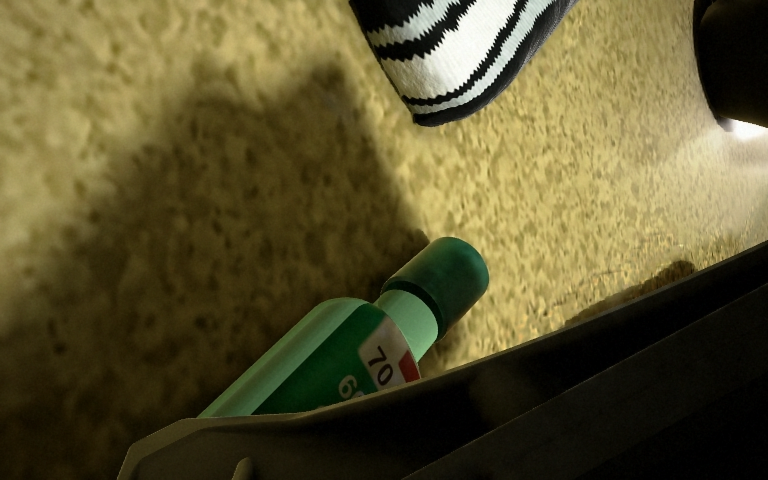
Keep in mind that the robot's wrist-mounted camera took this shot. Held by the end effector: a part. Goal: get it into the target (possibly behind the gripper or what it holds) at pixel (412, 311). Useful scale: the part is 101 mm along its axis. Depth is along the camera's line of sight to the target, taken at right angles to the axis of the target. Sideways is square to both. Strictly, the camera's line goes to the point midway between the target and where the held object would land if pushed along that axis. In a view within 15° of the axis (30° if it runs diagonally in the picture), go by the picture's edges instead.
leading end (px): (407, 319)
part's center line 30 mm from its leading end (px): (344, 389)
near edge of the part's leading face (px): (424, 302)
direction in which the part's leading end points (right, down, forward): [0.53, -0.49, 0.69]
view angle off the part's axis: 49 degrees
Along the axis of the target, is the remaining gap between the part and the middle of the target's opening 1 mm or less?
no
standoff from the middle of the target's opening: 4.8 mm
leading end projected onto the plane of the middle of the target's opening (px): (416, 309)
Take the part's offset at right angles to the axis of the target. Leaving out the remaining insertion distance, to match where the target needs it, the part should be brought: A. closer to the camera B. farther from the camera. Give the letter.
B
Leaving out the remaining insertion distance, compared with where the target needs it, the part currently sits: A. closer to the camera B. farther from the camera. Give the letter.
A
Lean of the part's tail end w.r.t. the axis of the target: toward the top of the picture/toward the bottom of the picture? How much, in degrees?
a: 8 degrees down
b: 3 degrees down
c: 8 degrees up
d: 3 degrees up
b
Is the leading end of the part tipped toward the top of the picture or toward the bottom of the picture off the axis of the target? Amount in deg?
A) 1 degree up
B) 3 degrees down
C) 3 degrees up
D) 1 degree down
C
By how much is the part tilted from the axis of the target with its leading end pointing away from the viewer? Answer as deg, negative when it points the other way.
1
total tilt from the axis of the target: 3 degrees
